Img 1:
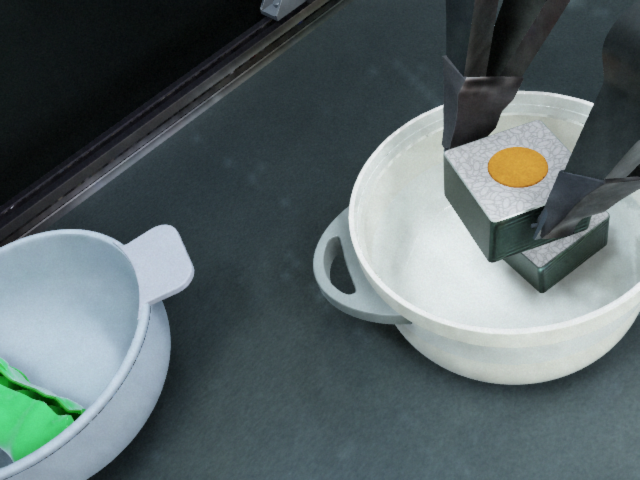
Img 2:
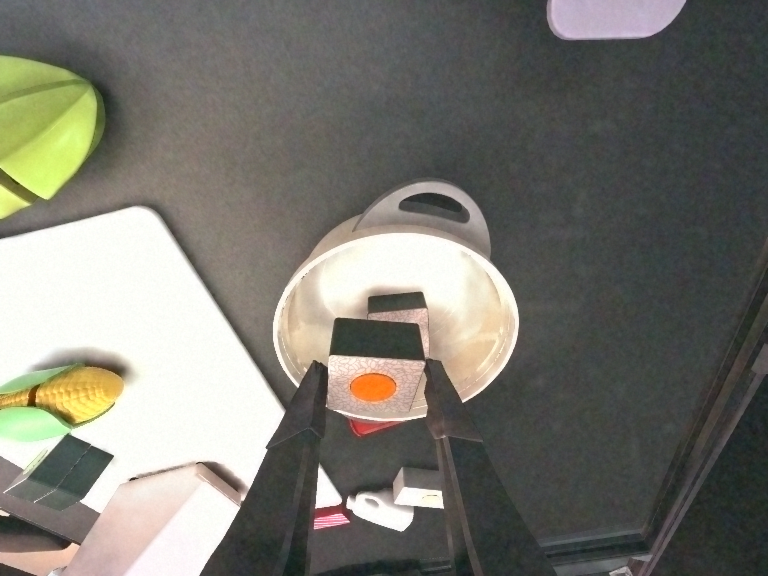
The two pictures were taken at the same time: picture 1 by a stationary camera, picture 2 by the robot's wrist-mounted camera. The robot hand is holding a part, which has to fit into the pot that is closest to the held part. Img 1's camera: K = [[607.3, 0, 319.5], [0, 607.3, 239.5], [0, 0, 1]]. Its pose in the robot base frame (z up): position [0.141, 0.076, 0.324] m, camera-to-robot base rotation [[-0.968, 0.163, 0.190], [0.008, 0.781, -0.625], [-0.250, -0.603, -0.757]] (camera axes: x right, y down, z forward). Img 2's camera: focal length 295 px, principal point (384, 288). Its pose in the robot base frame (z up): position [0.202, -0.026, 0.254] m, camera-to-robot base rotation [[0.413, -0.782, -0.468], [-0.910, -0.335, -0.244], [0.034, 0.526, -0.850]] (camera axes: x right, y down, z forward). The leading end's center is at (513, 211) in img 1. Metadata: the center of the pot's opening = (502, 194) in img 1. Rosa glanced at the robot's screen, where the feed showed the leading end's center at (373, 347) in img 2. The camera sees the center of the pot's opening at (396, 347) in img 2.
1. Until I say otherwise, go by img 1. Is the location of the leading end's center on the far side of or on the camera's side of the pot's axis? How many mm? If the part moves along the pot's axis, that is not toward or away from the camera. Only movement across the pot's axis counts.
11.2 mm to the camera's side
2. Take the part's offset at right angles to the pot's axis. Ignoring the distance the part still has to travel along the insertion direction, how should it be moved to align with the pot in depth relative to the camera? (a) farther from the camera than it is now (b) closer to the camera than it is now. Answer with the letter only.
a
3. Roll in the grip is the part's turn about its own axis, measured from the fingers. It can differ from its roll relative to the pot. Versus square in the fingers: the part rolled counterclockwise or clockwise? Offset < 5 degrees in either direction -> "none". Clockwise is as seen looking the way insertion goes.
Clockwise
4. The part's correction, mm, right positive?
-3.6 mm
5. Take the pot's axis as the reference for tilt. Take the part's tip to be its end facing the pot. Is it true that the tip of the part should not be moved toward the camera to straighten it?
Yes
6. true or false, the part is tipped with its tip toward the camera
true
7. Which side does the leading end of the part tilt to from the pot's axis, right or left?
Left
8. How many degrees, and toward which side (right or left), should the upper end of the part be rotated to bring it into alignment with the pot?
4.9° to the left
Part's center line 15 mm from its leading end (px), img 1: (516, 181)
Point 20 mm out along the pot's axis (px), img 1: (500, 155)
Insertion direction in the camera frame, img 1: [0.25, 0.60, 0.76]
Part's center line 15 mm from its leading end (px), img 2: (373, 374)
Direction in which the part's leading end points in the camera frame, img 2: [-0.03, -0.61, 0.79]
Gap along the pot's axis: 3.3 mm
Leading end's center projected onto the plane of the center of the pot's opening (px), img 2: (373, 342)
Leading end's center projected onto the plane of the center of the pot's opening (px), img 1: (513, 217)
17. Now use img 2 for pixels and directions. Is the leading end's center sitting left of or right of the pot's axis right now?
Left
